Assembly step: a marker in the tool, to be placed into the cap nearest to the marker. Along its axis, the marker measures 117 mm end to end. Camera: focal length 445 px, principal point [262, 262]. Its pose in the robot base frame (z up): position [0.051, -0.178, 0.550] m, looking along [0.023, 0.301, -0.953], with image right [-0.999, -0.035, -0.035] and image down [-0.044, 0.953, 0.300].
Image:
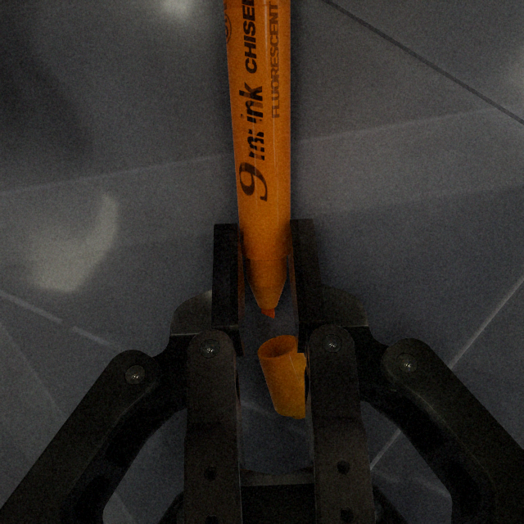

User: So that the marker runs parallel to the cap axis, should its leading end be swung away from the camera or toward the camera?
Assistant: Toward
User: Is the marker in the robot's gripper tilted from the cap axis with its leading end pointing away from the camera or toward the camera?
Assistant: Away
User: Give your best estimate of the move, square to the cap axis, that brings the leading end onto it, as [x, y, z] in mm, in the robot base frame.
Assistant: [0.6, 0.3, 1.7]
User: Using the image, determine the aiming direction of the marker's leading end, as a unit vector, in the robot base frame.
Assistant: [-0.07, 0.99, -0.12]
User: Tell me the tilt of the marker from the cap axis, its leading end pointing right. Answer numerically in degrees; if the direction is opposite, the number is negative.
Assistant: -15
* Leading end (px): [269, 316]
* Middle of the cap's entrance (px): [277, 346]
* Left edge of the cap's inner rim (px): [260, 352]
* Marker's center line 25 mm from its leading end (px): [267, 254]
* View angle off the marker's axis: 58°
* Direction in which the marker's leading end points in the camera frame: [0.04, 0.91, 0.41]
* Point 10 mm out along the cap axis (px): [269, 323]
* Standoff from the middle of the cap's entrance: 12 mm
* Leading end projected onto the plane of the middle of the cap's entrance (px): [279, 343]
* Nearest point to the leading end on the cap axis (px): [268, 319]
